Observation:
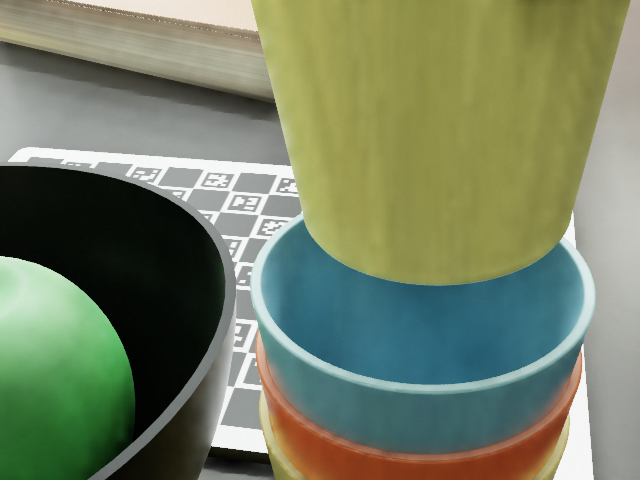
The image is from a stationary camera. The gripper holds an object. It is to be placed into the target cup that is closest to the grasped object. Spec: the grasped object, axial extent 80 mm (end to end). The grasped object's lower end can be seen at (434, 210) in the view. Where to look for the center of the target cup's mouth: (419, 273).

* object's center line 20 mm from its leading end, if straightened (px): (439, 129)
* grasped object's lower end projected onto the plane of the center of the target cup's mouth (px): (431, 269)

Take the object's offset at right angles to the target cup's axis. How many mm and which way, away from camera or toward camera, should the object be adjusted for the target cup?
1.9 mm toward the camera.

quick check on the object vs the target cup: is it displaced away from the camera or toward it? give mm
away from the camera, 1.9 mm
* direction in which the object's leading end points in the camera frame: [0.06, 0.82, 0.57]

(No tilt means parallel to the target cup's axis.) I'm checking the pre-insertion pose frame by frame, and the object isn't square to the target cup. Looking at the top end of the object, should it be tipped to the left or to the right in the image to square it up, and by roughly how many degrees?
To the right, about 2°

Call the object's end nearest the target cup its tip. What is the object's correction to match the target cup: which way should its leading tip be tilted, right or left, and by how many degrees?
Left, 2 degrees
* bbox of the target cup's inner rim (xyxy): [261, 192, 584, 382]
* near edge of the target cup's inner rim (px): (413, 383)

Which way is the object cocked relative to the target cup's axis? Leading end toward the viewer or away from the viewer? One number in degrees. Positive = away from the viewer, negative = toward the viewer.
+1
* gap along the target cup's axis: 16.1 mm
